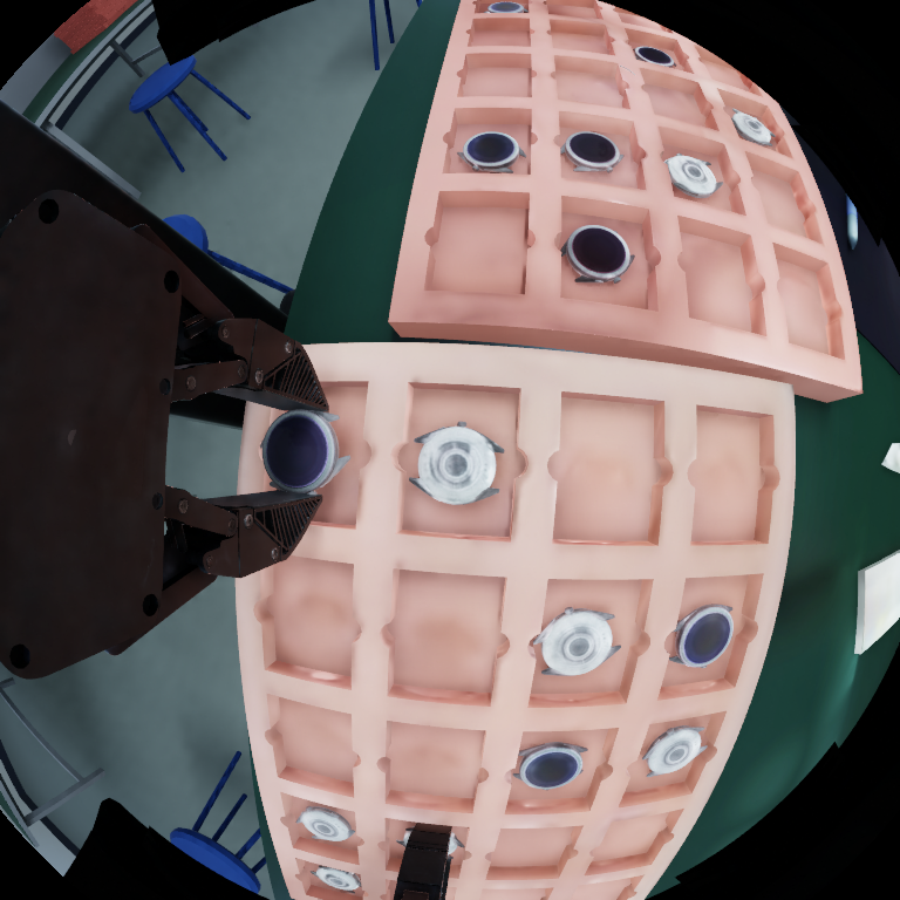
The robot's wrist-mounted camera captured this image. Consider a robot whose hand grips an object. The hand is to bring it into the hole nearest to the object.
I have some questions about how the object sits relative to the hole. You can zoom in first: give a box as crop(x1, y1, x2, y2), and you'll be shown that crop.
crop(170, 330, 430, 590)
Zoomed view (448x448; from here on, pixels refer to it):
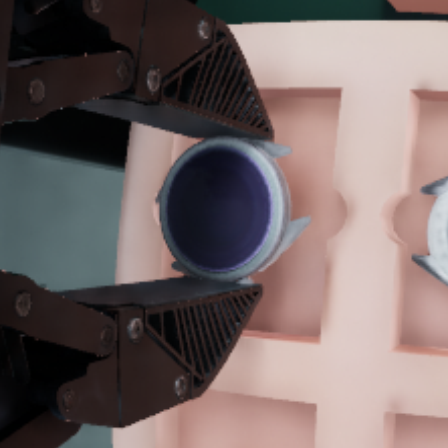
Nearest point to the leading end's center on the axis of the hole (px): (223, 209)
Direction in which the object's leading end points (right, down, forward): [0.10, 0.04, 0.99]
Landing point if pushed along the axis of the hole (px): (252, 212)
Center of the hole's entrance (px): (243, 211)
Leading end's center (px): (232, 210)
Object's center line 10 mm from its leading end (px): (217, 208)
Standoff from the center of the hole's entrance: 14.3 mm
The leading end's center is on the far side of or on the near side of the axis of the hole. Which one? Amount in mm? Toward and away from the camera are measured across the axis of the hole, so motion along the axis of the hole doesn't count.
Near side, 3.1 mm
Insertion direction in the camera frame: [0.10, 0.05, 0.99]
